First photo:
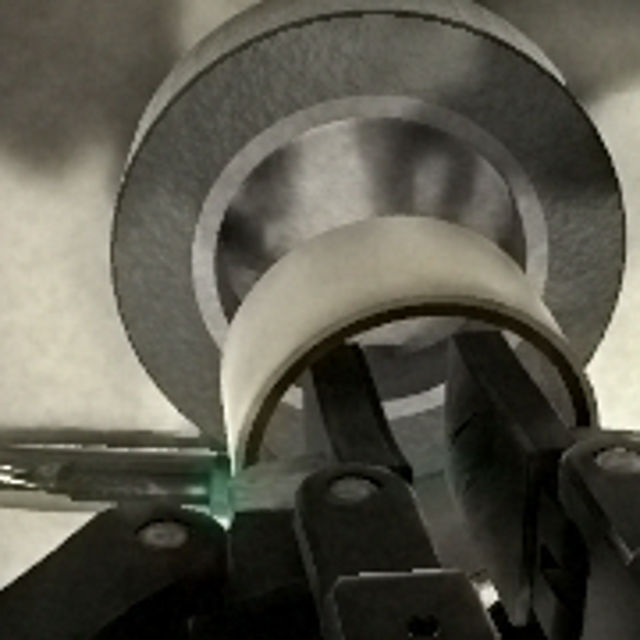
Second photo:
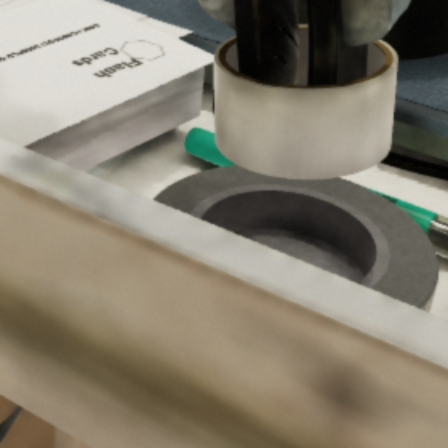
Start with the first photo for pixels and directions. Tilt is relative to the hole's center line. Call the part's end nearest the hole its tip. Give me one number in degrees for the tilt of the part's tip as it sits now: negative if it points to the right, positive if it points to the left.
+5.9°
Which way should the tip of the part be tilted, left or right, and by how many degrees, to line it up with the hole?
Right, 5.9 degrees
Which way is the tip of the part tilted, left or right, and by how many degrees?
Left, 5.9 degrees
